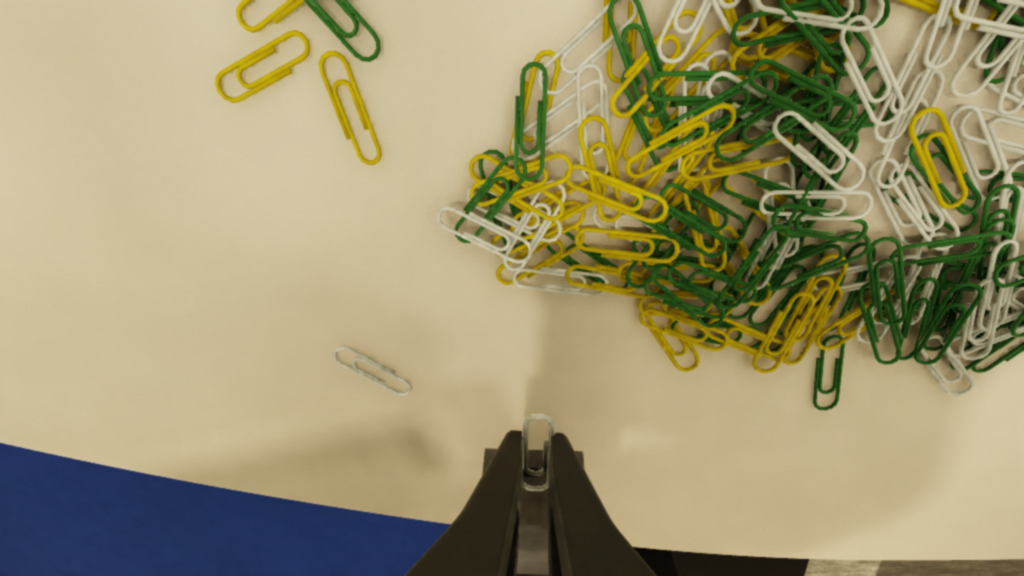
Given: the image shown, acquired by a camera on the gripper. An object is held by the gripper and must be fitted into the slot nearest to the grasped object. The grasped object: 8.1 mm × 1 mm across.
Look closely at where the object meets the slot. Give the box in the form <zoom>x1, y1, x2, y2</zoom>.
<zoom>450, 420, 600, 570</zoom>
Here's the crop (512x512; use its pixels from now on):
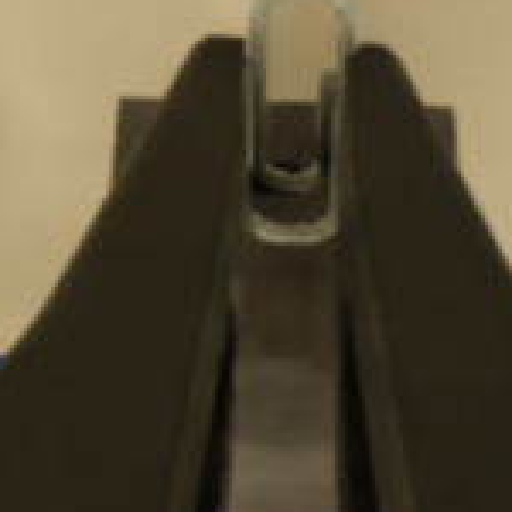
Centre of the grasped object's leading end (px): [288, 240]
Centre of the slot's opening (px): [241, 176]
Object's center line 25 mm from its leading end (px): [294, 24]
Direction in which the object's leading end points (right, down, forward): [0.01, 0.81, 0.59]
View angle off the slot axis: 26°
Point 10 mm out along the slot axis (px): [239, 111]
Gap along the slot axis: 3.3 mm
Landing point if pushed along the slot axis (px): [288, 260]
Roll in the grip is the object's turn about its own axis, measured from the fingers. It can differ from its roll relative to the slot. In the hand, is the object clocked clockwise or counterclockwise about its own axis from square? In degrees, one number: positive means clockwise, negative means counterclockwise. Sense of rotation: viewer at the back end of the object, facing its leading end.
1
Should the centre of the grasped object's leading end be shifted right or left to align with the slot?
Left
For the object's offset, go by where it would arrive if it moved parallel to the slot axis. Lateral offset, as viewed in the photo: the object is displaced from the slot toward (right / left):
Right
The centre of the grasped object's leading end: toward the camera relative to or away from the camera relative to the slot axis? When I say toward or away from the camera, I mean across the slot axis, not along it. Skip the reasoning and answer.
Toward
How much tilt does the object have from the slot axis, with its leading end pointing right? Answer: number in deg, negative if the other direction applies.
0
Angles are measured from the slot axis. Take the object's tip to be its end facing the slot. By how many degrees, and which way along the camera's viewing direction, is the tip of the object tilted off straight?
6° toward the camera
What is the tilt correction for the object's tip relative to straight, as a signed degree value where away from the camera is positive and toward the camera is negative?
+6°
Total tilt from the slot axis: 6°
